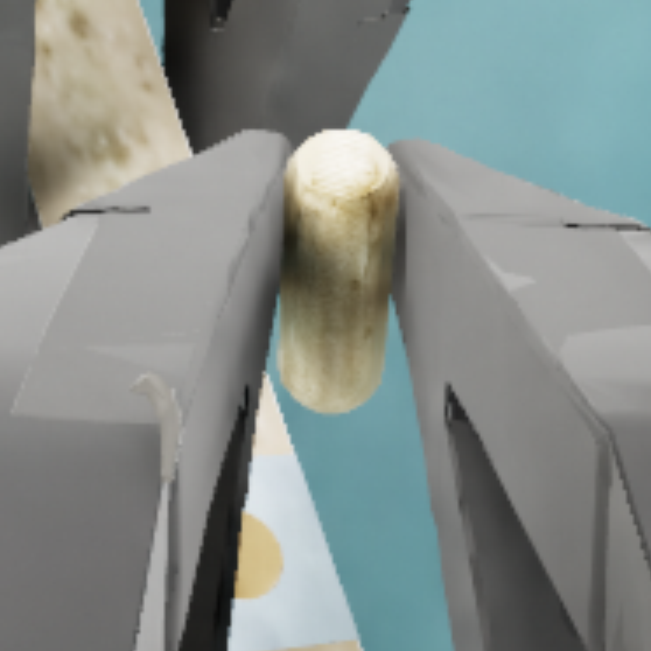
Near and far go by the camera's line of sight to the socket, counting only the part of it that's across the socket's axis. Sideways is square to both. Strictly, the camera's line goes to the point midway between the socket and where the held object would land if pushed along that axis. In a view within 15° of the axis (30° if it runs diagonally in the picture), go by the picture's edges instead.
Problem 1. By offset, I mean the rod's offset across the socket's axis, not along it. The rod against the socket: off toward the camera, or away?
away
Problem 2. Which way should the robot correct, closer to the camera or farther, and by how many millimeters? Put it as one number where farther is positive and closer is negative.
-7.3 mm
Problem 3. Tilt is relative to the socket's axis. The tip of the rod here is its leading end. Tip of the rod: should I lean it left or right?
Left.
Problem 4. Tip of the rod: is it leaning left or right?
Right.
